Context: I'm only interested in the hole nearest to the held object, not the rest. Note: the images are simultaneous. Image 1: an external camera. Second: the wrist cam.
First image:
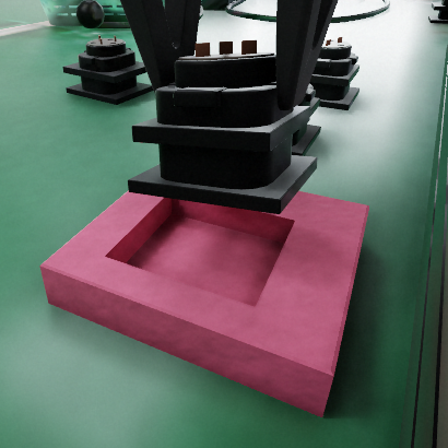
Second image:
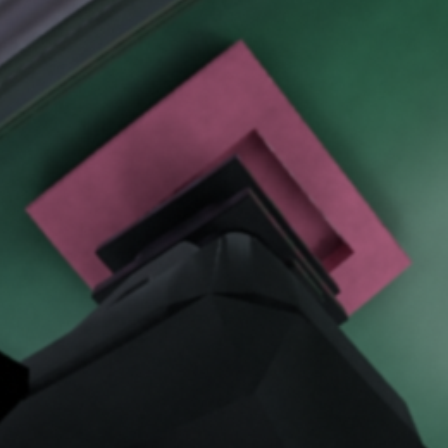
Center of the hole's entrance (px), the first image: [204, 237]
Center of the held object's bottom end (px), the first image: [226, 180]
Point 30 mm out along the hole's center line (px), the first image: [206, 149]
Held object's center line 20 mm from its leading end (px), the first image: [226, 113]
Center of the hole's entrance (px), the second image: [245, 241]
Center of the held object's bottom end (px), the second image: [219, 269]
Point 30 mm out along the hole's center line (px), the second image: [261, 277]
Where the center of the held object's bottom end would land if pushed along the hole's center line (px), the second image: [215, 249]
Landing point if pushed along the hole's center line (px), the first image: [224, 227]

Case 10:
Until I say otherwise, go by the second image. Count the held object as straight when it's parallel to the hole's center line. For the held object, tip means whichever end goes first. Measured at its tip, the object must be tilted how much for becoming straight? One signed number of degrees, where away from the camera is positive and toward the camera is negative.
+9°

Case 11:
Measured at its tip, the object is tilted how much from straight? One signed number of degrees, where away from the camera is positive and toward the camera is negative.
-9°

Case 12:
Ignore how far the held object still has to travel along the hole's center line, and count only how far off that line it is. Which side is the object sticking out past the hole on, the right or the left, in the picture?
left

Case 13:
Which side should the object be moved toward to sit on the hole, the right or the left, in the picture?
right

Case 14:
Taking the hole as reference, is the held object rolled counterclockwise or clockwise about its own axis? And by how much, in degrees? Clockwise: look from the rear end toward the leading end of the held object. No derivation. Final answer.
Clockwise, 2°

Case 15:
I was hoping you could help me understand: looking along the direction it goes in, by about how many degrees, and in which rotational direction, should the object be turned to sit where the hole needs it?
2° counterclockwise

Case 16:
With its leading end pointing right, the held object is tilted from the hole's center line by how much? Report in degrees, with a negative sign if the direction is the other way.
6

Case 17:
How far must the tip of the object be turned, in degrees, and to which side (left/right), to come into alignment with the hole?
6 degrees, left

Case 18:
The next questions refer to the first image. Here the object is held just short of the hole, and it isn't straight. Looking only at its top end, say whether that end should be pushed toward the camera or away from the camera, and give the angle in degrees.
Toward the camera, 11°

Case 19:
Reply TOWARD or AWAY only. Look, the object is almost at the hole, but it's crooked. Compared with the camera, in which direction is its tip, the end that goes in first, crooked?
TOWARD

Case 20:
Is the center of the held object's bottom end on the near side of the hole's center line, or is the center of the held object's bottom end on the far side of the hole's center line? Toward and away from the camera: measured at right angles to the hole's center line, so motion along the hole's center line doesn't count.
Far side
